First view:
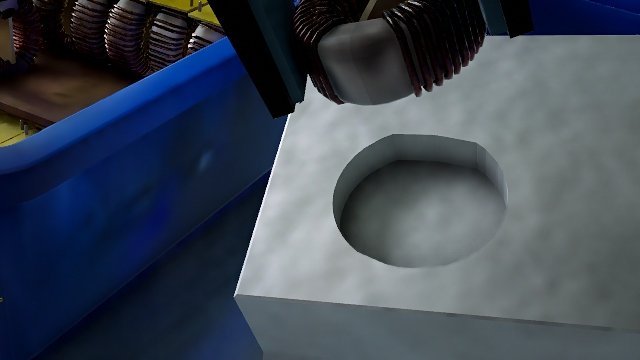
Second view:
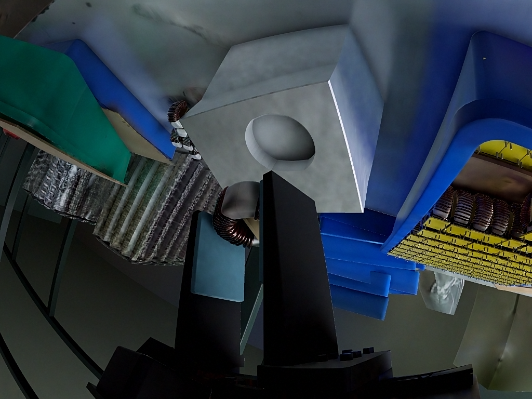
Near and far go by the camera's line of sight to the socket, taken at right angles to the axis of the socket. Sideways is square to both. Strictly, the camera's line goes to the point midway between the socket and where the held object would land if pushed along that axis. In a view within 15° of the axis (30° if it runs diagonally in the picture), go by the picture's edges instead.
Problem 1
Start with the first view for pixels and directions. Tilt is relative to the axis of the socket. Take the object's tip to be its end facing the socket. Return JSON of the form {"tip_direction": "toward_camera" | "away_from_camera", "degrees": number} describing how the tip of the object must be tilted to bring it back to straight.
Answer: {"tip_direction": "away_from_camera", "degrees": 12}

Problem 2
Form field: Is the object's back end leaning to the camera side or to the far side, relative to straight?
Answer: The back end leans 12° to the far side.

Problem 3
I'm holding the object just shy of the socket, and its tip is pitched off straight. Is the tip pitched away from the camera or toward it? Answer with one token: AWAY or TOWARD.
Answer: TOWARD

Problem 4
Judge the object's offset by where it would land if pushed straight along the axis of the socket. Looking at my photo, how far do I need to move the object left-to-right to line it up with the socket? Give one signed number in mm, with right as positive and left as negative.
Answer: -0.7 mm

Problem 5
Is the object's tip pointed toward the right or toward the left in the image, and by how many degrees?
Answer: Toward the right, 11°

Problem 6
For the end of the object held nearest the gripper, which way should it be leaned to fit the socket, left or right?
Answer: right

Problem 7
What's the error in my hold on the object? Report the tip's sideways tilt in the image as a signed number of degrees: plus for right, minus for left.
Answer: 11°

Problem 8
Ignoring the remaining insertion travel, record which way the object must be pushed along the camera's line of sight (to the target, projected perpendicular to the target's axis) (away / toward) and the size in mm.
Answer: Toward, 5.3 mm

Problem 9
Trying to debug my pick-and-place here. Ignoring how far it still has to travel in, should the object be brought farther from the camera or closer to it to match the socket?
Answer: Closer
